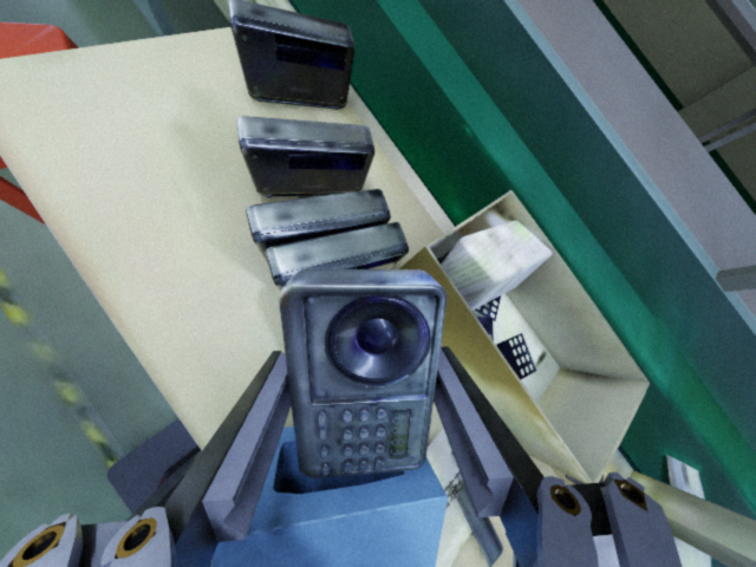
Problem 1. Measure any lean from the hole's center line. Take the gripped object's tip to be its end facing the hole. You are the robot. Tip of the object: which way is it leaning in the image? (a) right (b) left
a

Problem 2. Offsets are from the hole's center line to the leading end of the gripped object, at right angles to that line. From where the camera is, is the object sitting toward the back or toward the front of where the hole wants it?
back

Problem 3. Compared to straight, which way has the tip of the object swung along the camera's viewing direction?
Away from the camera

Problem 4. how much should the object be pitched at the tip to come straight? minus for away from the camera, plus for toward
+12°

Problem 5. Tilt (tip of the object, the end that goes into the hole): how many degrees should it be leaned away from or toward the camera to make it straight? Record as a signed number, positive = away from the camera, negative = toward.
-12°

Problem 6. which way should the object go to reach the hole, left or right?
left

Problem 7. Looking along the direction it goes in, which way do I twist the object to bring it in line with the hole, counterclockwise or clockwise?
Twist it 9° counterclockwise.
